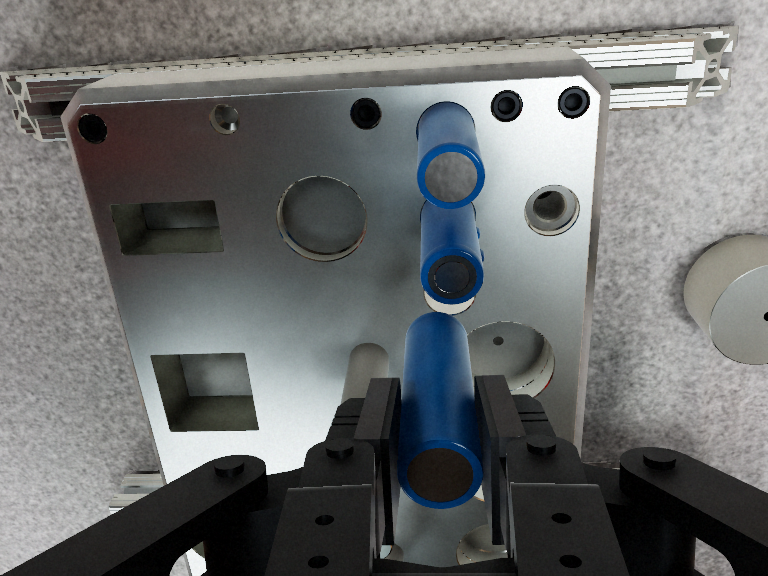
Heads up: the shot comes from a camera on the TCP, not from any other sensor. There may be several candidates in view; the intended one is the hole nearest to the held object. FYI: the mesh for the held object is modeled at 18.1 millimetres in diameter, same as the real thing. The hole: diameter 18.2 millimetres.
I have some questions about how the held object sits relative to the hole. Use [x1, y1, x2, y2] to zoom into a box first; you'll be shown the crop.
[290, 160, 690, 560]
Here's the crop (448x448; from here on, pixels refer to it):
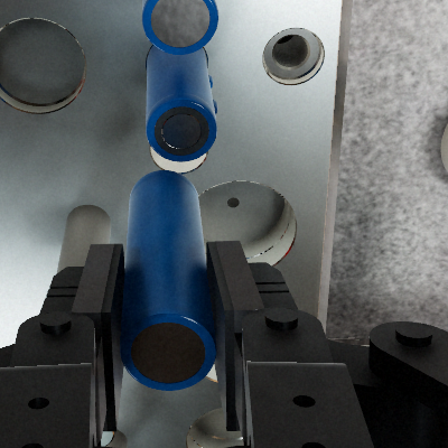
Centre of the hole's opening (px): [179, 148]
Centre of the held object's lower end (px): [163, 200]
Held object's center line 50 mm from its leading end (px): [166, 310]
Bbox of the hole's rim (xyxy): [151, 123, 207, 172]
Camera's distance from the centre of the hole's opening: 24.9 cm
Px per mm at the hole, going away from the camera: 2.7
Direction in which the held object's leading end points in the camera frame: [0.06, -0.38, 0.92]
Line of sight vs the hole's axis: 27°
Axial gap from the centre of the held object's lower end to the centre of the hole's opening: 49.1 mm
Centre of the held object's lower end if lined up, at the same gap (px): [185, 232]
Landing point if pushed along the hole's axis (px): [161, 120]
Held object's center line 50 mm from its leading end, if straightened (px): [168, 326]

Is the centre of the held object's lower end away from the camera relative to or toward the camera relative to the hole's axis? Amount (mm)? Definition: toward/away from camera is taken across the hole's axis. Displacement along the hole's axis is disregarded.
Toward, 10.4 mm

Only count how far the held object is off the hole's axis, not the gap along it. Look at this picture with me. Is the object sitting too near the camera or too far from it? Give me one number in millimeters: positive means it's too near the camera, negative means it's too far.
+10.4 mm

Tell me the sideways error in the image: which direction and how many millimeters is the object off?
Left, 5.3 mm

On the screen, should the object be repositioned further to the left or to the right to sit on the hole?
It should be repositioned further to the right.

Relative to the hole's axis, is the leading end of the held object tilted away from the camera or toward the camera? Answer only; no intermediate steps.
Away

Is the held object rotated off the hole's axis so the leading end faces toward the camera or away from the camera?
Away
